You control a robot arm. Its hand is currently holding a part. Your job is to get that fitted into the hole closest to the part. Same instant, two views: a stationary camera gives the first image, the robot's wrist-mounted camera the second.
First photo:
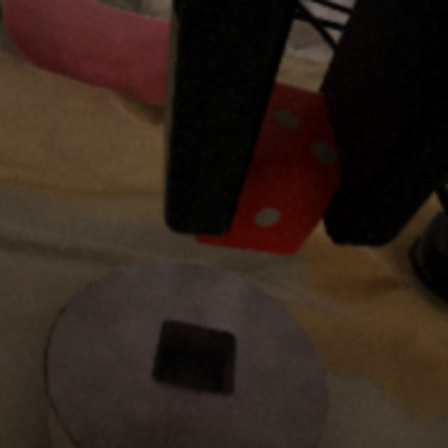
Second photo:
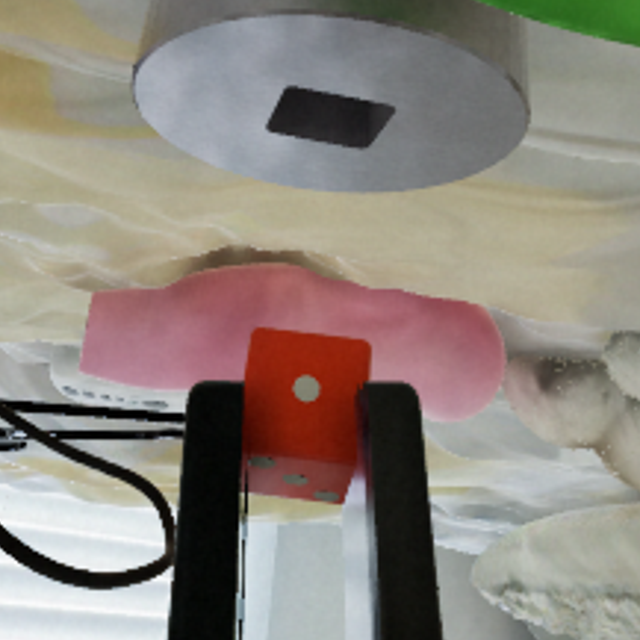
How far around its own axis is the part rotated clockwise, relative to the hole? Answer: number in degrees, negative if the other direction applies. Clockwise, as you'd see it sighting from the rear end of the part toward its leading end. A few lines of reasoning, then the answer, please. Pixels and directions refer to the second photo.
Across its leading end, its midline runs from (249, 349) to (366, 363)
Matched to the hole, that would run from (251, 345) to (364, 368)
So it's rolled about 10° anticlockwise
Final answer: -10
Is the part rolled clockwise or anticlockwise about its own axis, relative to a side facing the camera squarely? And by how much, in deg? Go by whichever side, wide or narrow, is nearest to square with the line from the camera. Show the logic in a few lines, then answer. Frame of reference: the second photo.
Across its leading end, its midline runs from (249, 349) to (366, 363)
Square to the camera, that would run from (249, 350) to (366, 363)
So it's rolled about 2° clockwise
Final answer: 2 degrees clockwise
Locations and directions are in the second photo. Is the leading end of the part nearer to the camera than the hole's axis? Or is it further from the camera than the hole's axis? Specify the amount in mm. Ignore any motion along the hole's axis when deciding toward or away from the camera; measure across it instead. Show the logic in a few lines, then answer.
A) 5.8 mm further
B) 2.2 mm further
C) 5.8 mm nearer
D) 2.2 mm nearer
The second photo: leading end at (308, 356), hole at (328, 119)
The first photo: leading end at (240, 211), hole at (196, 355)
Let g be the gap along the axis, d the offset away from the second photo's camera, and s the offset to the right in the second photo
s ≈ 0.3 mm
In the second photo it looks 31.0 mm out along the axis: 0.9 g + 0.43 d = 31.0
In the first photo it looks 22.2 mm out along the axis: 0.62 g + 0.72 d - 0.3 s = 22.2
Solving: g = 33.4 mm, d = 2.2 mm
Final answer: B
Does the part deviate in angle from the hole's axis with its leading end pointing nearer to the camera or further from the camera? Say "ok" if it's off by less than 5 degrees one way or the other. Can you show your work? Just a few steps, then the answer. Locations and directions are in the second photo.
If it were straight, the part would be seen about 78° from end-on
It's seen about 64° from end-on
Its rear end leans 78 - 64 = 14° nearer to the camera, so its leading end points further from the camera
Final answer: further
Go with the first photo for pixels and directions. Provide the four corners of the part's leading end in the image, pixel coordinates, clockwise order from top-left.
(188, 163), (282, 181), (295, 260), (191, 246)
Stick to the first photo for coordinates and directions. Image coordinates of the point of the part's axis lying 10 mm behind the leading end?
(267, 157)
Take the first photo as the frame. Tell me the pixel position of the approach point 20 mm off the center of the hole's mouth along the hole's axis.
(221, 286)
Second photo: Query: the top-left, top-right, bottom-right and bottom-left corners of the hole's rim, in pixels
(285, 84), (399, 106), (366, 150), (263, 131)
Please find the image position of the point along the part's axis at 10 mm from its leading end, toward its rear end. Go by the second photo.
(300, 433)
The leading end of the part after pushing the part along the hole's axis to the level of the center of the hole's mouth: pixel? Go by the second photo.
(330, 125)
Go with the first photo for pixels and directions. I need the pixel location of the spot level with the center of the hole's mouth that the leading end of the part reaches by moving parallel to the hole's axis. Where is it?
(194, 347)
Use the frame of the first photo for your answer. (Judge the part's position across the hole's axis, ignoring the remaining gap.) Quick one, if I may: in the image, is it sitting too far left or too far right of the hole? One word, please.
left
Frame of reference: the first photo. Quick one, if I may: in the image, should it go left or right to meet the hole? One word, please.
right
